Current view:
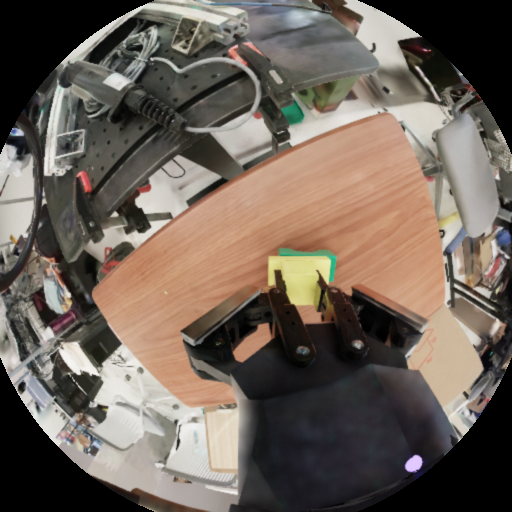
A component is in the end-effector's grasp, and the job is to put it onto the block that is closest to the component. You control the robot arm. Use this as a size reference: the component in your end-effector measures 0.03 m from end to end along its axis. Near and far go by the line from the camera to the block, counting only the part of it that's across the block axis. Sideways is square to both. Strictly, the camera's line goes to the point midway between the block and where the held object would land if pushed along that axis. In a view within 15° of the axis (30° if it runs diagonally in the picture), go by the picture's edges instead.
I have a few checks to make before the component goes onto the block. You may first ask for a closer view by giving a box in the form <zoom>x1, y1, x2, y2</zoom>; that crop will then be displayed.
<zoom>240, 210, 370, 340</zoom>
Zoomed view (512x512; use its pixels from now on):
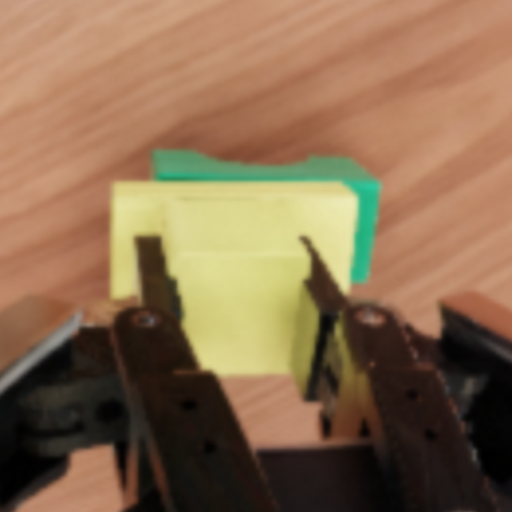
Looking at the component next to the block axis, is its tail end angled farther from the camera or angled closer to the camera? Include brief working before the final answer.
Leading end at (214, 255)
30 mm back along its center line: (234, 318)
If it were straight, that would be at (232, 307)
The difference has a component of 11.3 px farther from the camera
At about 4.4 px/mm, that's 11.3 / 4.4 = 2.6 mm
Its tail end leans asin(2.6 / 30) = 5° that way, so its leading end points closer to the camera
Answer: farther
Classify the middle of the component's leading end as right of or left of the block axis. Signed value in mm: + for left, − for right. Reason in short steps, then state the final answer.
Leading end at (214, 255), block at (235, 253)
Gap along the axis ≈ 1.9 mm
Pushed straight on, it lands at (213, 253)
Its miss has a component of 20.6 px left
Scale that way ≈ 4.12 px/mm
Offset = 20.6 / 4.12 = 5.0 mm
Answer: +5.0
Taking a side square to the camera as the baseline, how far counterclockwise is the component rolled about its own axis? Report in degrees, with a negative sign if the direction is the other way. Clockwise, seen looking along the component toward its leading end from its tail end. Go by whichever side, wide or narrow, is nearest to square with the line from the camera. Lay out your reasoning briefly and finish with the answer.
Across its leading end, its midline runs from (154, 255) to (273, 255)
Square to the camera, that would run from (157, 274) to (271, 236)
So it's rolled about 20° clockwise
Answer: -20
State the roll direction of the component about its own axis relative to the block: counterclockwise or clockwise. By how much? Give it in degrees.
clockwise, 1°
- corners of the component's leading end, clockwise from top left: (156, 199), (279, 200), (267, 307), (151, 308)
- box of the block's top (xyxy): [110, 195, 359, 308]
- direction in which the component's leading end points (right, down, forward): [0.05, -0.33, 0.94]
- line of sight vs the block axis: 22°
